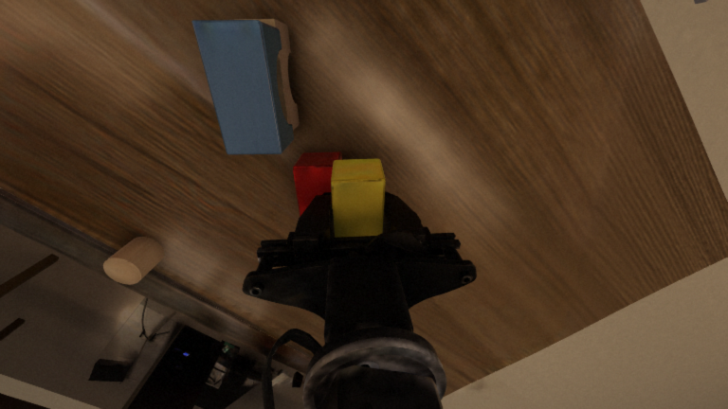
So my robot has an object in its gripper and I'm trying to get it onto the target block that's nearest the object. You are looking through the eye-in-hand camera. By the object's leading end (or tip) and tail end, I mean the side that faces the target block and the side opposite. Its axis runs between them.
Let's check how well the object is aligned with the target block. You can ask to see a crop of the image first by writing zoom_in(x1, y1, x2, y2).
zoom_in(250, 90, 470, 310)
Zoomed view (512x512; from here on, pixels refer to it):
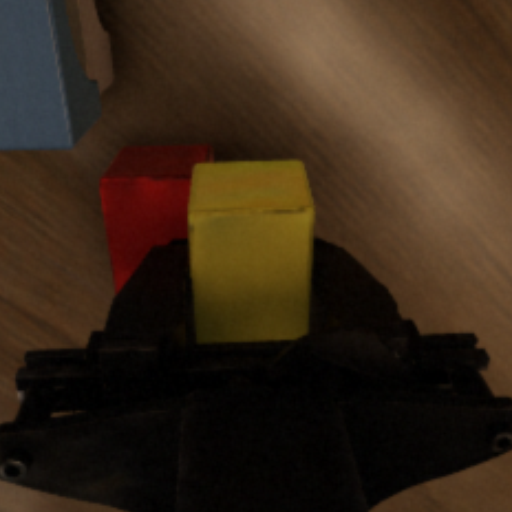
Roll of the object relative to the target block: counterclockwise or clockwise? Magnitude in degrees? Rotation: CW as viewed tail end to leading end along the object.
Clockwise, 1 deg
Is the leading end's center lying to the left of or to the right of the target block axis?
Right
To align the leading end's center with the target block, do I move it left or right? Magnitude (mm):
Left, 24.7 mm
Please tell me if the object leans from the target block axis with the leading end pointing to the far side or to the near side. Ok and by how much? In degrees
Near side, 3 deg
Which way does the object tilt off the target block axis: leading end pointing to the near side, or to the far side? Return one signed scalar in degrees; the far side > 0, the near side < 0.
-3
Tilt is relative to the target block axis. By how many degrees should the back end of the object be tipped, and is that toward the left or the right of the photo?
4°, toward the left.
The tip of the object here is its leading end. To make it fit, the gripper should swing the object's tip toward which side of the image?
Right
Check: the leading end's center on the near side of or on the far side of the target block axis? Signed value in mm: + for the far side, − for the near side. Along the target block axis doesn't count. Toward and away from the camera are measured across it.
-13.9
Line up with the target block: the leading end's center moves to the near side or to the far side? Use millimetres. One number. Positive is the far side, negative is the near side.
13.9
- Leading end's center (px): [248, 257]
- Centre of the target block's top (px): [161, 271]
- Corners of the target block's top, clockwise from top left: [95, 176], [205, 174], [217, 353], [122, 354]
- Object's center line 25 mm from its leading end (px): [252, 308]
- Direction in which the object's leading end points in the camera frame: [-0.07, -0.53, 0.84]
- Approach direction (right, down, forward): [0.00, -0.47, 0.88]
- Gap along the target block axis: 7.4 mm
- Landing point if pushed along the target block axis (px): [248, 246]
